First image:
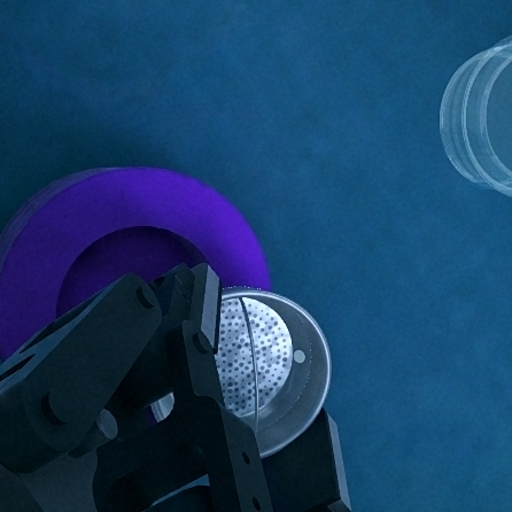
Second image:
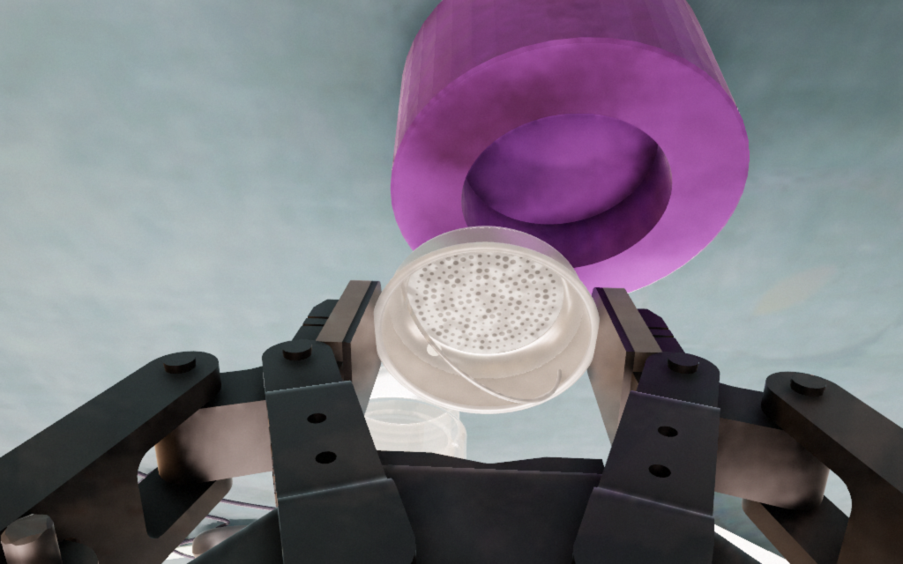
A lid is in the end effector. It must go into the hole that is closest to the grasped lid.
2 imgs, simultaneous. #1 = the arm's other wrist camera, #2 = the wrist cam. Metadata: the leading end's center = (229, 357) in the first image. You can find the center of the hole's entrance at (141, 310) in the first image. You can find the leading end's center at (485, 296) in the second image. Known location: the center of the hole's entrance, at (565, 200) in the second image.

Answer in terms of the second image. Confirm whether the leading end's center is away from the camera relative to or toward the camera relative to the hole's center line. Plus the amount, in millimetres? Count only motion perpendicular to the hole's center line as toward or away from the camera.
Away, 5.9 mm
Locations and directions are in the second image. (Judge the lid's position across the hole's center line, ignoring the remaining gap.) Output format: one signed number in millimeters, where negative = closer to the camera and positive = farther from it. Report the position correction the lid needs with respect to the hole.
-5.9
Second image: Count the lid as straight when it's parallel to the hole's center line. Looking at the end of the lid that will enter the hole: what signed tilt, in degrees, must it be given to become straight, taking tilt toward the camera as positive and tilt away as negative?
12°
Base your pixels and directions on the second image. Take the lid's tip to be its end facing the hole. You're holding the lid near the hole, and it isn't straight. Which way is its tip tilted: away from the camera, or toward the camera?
away
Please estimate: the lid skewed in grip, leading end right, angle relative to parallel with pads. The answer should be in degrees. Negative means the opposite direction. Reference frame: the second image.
0
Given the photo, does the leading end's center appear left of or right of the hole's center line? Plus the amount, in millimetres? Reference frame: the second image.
Left, 21.8 mm
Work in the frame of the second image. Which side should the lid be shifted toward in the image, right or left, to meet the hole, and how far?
Right, 21.8 mm
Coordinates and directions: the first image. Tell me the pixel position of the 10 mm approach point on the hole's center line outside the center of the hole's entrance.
(149, 316)
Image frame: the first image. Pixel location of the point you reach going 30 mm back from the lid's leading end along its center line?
(256, 404)
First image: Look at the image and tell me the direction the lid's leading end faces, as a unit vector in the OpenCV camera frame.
[-0.17, -0.24, 0.96]
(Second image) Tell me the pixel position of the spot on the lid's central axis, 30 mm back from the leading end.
(484, 386)
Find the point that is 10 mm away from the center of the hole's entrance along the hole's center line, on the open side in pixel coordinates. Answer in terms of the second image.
(568, 227)
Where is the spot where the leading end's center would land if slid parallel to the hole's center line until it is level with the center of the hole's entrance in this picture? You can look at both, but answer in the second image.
(483, 224)
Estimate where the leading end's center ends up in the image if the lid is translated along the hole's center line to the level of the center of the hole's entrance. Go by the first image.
(201, 339)
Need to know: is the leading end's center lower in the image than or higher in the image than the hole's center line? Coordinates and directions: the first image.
Lower
